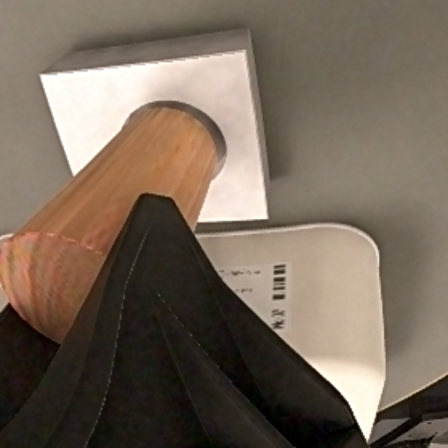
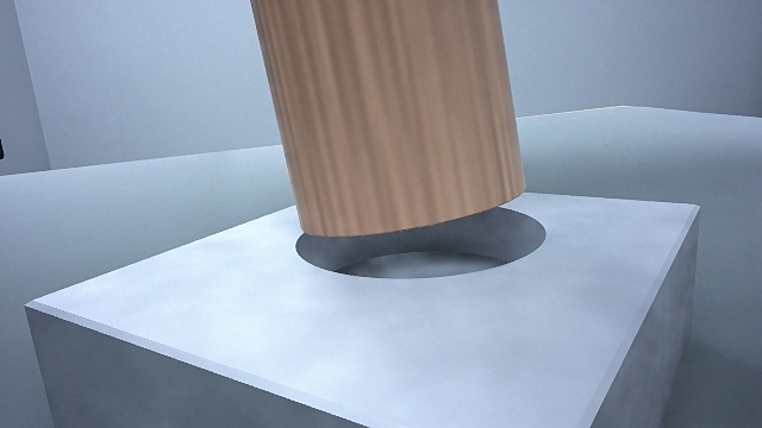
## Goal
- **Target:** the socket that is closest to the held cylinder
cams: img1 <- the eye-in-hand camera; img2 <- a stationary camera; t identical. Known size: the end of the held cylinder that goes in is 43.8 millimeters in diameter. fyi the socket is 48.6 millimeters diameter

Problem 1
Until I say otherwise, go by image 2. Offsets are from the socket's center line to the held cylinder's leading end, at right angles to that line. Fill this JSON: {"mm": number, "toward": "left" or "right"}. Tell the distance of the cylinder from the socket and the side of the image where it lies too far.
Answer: {"mm": 1.0, "toward": "left"}
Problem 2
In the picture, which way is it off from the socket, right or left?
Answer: left
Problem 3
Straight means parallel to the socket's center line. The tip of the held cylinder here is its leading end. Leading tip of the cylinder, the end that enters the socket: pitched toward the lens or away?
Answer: Toward the lens
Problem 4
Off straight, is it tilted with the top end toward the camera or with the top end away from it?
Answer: Top away
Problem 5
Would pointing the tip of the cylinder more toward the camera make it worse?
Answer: Yes
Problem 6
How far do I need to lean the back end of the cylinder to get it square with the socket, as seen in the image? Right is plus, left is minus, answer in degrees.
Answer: 7°
